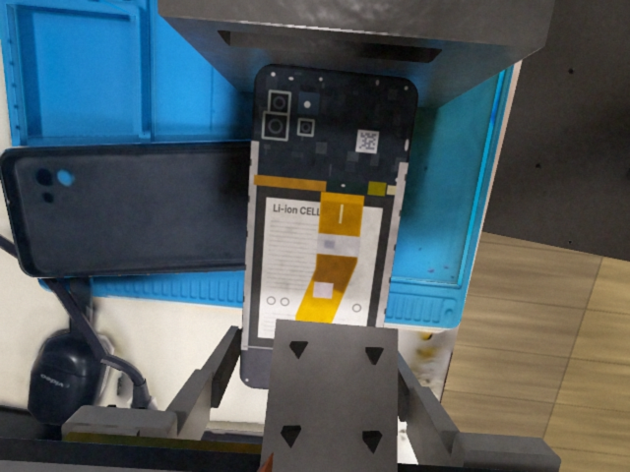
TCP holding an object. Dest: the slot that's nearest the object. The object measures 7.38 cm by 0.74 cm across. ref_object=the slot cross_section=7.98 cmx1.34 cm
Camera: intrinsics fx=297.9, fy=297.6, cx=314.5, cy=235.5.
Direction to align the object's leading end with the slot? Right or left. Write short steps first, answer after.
Leading end at [338, 72], slot at [328, 47]
Gap along the axis ≈ 1.0 mm
Pushed straight in, it lands at [338, 70]
Its miss has a component of 11.5 px right
Scale that way ≈ 2.44 px/mm
Offset = 11.5 / 2.44 = 4.7 mm
=> left
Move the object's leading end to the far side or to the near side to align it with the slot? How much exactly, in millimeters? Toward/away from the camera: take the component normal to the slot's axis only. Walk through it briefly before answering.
Leading end at [338, 72], slot at [328, 47]
Gap along the axis ≈ 1.0 mm
Pushed straight in, it lands at [338, 70]
Its miss has a component of 21.9 px to the far side
Scale that way ≈ 0.93 px/mm
Offset = 21.9 / 0.93 = 23.5 mm
=> near side, 23.5 mm
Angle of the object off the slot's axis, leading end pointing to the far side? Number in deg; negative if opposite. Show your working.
If it were straight, the object would be seen about 73° from end-on
It's seen about 73° from end-on
Its tail end leans 73 - 73 = 0°
=> 0
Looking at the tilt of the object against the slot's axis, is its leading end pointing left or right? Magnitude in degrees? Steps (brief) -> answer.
Leading end at [338, 72]
50 mm back along its center line: [326, 185]
If it were straight, that would be at [327, 185]
The difference has a component of 0.5 px left
At about 2.07 px/mm, that's 0.5 / 2.07 = 0.2 mm
Its tail end leans asin(0.2 / 50) = 0° that way
=> 0°
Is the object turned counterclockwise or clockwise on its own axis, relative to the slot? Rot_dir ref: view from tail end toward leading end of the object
clockwise
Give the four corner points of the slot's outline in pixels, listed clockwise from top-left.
[216, 29], [443, 49], [430, 63], [228, 45]
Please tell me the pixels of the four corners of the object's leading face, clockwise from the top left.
[263, 62], [412, 77], [407, 82], [266, 68]
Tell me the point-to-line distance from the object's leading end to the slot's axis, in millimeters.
24.1 mm
